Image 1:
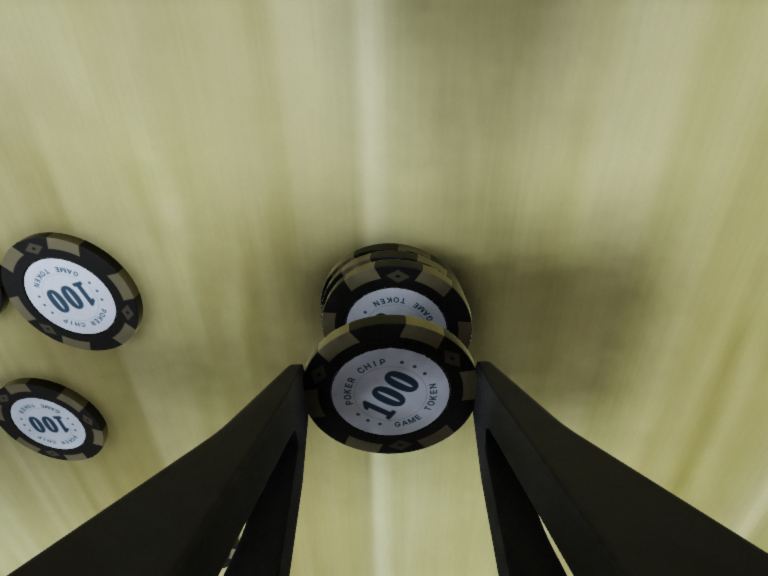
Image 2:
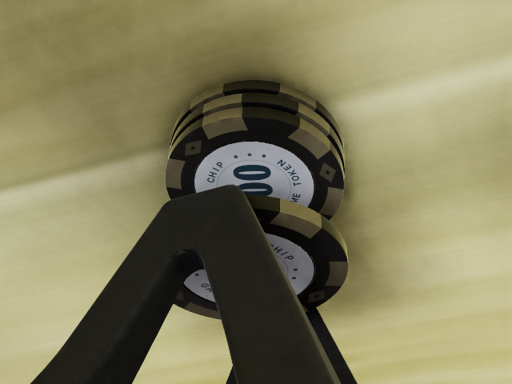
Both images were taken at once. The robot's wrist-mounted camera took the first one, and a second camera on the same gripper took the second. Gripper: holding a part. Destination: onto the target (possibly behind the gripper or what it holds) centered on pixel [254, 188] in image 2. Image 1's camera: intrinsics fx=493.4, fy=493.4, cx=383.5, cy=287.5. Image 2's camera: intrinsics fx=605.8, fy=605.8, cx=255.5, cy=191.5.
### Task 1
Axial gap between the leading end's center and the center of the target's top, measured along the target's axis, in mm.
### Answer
20.3 mm
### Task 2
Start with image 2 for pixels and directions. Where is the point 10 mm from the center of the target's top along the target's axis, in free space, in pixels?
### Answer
[250, 220]
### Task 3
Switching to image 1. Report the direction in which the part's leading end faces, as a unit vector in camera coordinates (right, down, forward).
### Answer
[-0.01, -0.53, 0.85]
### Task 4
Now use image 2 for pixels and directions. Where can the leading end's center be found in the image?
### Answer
[246, 258]
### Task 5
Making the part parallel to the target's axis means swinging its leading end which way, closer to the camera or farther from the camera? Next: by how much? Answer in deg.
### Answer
4.8° farther
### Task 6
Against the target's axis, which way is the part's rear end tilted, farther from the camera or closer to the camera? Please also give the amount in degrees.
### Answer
4.8° farther
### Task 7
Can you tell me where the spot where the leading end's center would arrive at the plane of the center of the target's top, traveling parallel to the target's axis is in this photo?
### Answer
[253, 188]
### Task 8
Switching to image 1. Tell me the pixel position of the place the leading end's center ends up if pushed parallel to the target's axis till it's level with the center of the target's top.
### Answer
[396, 331]
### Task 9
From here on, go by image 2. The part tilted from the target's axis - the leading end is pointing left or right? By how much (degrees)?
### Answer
3.4° left
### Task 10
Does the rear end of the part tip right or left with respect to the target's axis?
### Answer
right
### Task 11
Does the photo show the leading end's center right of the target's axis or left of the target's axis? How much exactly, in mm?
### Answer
0.2 mm left
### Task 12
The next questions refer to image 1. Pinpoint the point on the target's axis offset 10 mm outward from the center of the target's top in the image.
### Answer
[393, 354]
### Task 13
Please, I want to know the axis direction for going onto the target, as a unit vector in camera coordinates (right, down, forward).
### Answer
[0.09, -0.54, 0.84]
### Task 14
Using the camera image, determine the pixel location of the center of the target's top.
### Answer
[396, 330]
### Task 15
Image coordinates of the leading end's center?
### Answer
[390, 384]
